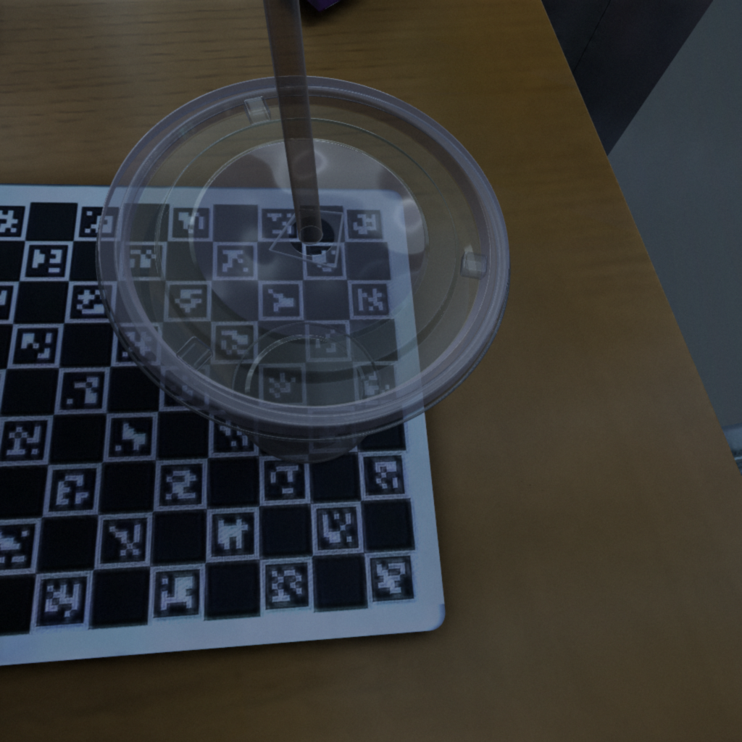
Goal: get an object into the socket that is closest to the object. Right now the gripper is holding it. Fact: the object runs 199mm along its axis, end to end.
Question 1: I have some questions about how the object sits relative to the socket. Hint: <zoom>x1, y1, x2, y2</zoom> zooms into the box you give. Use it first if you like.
<zoom>230, 130, 390, 290</zoom>
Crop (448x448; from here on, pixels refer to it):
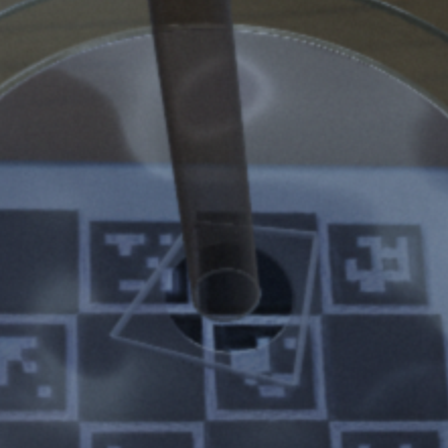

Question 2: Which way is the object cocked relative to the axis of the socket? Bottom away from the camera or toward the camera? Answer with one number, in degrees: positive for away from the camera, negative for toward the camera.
-8

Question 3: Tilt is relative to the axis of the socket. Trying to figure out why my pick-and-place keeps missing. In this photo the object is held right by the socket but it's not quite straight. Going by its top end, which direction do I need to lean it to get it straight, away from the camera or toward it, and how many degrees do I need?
Toward the camera, 8°

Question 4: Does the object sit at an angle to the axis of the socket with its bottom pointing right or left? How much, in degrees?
right, 7°

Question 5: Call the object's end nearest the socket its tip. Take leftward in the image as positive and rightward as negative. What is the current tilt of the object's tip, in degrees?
-7°

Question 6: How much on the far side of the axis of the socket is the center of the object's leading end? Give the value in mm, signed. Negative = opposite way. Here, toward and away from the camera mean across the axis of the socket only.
0
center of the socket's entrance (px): (225, 306)
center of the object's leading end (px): (225, 296)
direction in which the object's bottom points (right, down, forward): [0.00, 0.50, 0.87]
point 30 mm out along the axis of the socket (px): (239, 67)
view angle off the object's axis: 42°
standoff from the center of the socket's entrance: 1 mm
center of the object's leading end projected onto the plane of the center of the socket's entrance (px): (225, 304)
